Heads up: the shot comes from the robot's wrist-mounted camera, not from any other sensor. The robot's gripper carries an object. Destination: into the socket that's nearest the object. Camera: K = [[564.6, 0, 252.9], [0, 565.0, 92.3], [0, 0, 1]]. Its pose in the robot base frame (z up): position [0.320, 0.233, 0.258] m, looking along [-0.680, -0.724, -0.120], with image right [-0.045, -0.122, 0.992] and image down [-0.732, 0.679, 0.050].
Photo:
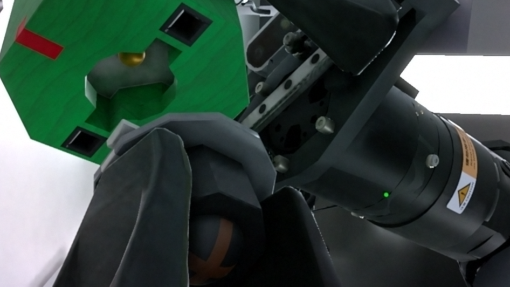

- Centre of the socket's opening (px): x=132, y=87
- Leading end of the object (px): x=176, y=156
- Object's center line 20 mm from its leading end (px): x=191, y=209
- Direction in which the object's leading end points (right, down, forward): [-0.27, -0.47, 0.84]
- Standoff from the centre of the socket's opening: 30.1 mm
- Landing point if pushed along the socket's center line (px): x=170, y=76
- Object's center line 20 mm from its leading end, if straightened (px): x=181, y=225
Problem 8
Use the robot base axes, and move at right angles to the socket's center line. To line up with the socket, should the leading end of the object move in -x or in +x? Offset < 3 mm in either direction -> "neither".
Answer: neither
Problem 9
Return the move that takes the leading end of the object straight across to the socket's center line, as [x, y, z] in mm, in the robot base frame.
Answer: [-2.0, 3.1, -10.7]
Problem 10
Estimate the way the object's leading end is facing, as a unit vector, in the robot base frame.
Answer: [-0.22, -0.89, -0.39]
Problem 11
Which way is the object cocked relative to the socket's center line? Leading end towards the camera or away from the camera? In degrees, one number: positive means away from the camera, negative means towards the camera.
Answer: 14
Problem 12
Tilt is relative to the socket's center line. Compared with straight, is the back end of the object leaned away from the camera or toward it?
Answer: Toward the camera
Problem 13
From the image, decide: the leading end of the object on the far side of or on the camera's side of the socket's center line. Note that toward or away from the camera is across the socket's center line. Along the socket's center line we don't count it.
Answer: Camera's side
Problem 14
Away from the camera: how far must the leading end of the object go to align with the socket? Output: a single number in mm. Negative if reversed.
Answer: 3.5
